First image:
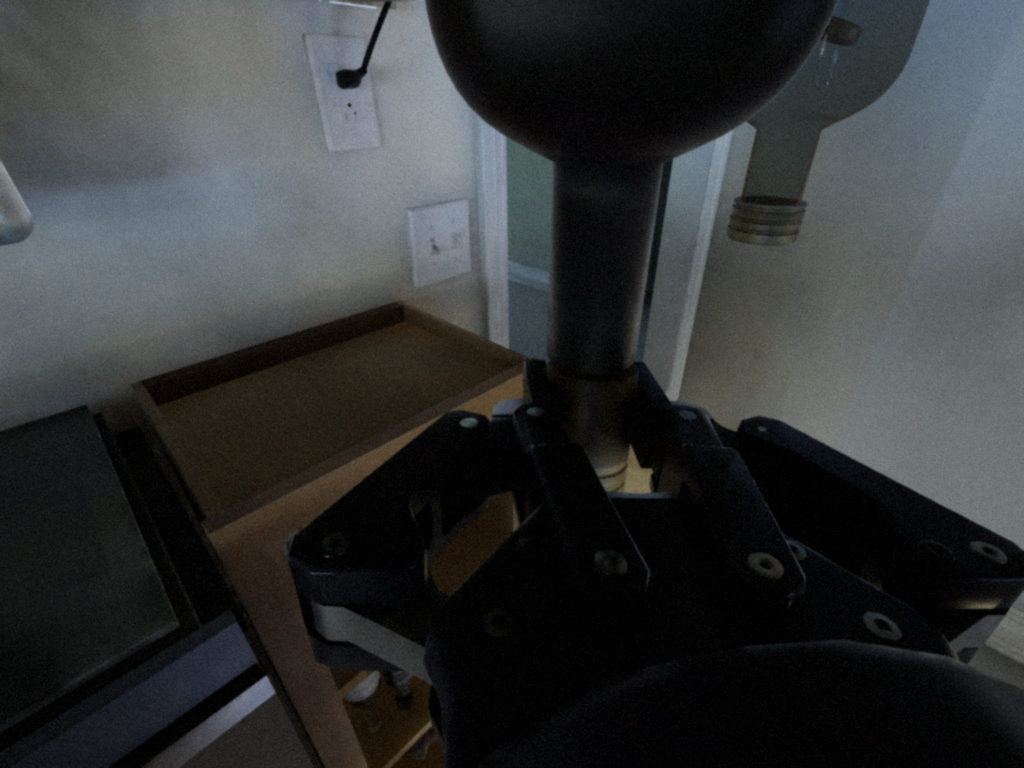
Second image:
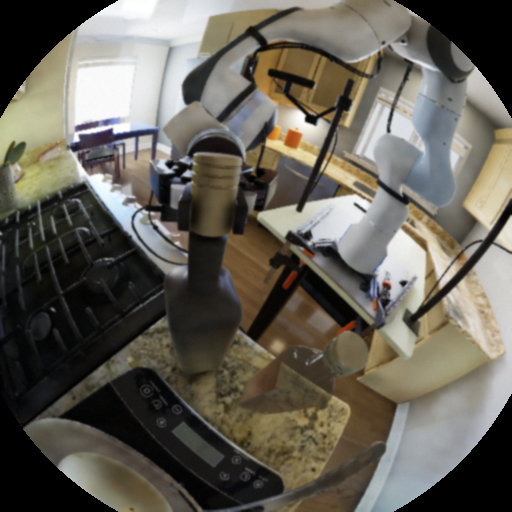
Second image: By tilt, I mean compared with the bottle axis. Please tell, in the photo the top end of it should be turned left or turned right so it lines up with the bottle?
right
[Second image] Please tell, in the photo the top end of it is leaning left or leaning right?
left
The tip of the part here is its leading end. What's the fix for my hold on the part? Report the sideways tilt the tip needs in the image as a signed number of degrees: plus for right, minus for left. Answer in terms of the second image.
-4°
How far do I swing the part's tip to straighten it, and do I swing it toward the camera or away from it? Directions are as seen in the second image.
11°, away from the camera
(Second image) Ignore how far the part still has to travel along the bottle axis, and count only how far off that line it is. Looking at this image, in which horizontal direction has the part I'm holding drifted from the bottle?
To the right.
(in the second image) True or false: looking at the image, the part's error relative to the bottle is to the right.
True
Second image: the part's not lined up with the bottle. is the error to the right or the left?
to the right
